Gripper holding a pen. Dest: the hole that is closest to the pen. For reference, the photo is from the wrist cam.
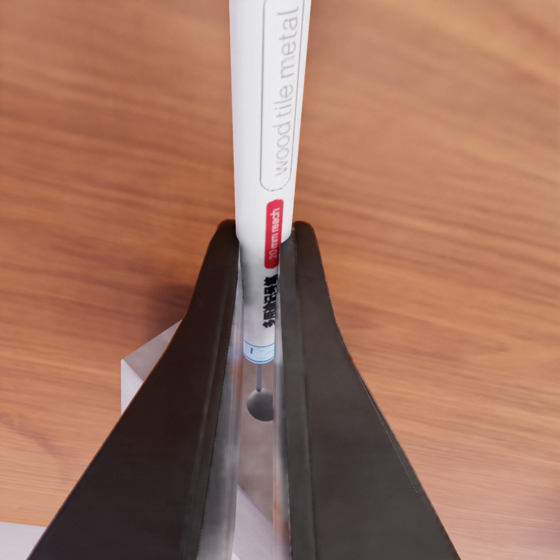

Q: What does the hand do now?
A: Swing the pen's back end 9° right and 4° away from the camera, pivoting on its leading end. Shift the pen 3.1 mm right and 4.0 mm away from the camera. Then guide it straight in.
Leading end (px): [258, 390]
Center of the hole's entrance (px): [264, 404]
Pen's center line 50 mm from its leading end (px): [261, 285]
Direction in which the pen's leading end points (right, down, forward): [-0.04, 0.61, 0.79]
